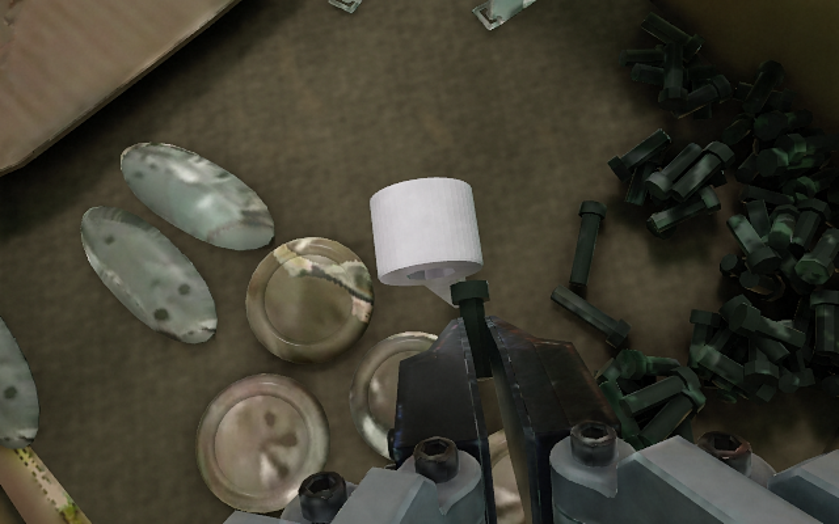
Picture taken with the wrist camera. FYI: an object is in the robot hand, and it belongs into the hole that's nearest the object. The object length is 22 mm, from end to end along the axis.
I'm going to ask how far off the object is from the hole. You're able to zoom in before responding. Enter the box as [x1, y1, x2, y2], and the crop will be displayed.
[380, 180, 610, 410]
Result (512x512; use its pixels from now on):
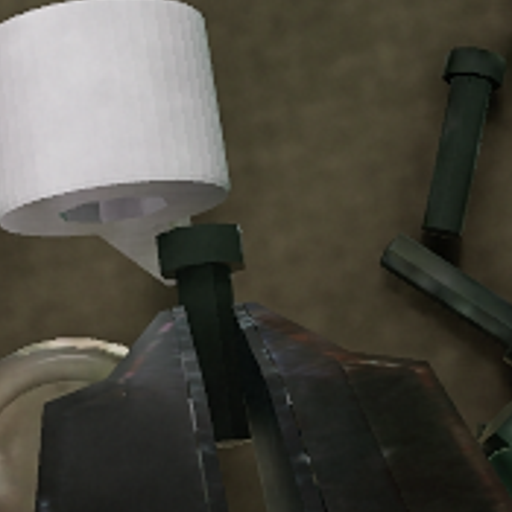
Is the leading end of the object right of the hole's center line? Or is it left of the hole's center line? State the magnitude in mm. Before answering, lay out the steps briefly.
Leading end at (198, 233), hole at (113, 210)
Gap along the axis ≈ 4.2 mm
Pushed straight in, it lands at (192, 194)
Its miss has a component of 80.5 px right
Scale that way ≈ 9.53 px/mm
Offset = 80.5 / 9.53 = 8.4 mm
Answer: right, 8.4 mm
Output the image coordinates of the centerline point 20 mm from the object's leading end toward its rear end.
(222, 427)
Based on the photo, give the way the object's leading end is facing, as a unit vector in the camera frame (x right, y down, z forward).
[-0.10, -0.96, 0.26]
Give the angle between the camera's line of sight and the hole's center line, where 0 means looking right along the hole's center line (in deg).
78°
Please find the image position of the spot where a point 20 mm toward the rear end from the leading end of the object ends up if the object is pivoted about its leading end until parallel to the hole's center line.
(227, 427)
